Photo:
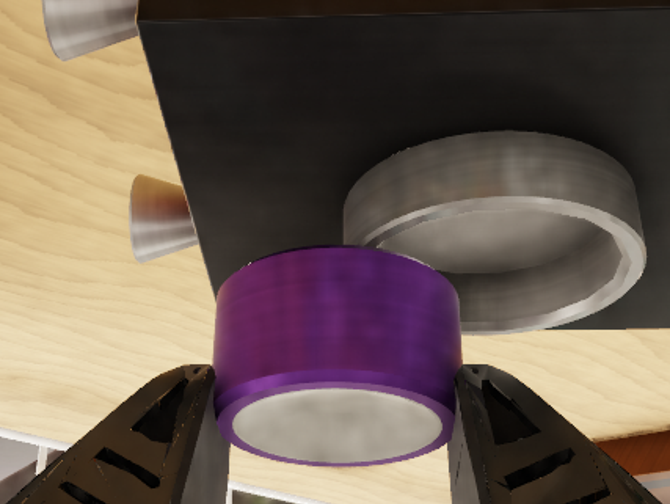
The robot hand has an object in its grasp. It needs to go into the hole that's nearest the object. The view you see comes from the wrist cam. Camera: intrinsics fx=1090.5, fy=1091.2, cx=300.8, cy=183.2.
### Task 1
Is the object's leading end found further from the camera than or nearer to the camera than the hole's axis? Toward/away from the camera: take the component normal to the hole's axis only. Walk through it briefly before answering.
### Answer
Leading end at (337, 299), hole at (492, 275)
Gap along the axis ≈ 2.9 mm
Pushed straight in, it lands at (337, 265)
Its miss has a component of 15.5 px nearer to the camera
Scale that way ≈ 5.98 px/mm
Offset = 15.5 / 5.98 = 2.6 mm
Answer: Nearer

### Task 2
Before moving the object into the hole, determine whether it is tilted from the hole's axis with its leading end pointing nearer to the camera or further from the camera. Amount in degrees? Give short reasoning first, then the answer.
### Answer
Leading end at (337, 299)
10 mm back along its center line: (336, 428)
If it were straight, that would be at (337, 429)
The difference has a component of 0.8 px nearer to the camera
At about 4.93 px/mm, that's 0.8 / 4.93 = 0.2 mm
Its back end leans asin(0.2 / 10) = 1° that way, so its leading end points further from the camera
Answer: Further, 1°
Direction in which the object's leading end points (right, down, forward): [0.02, -0.84, 0.54]
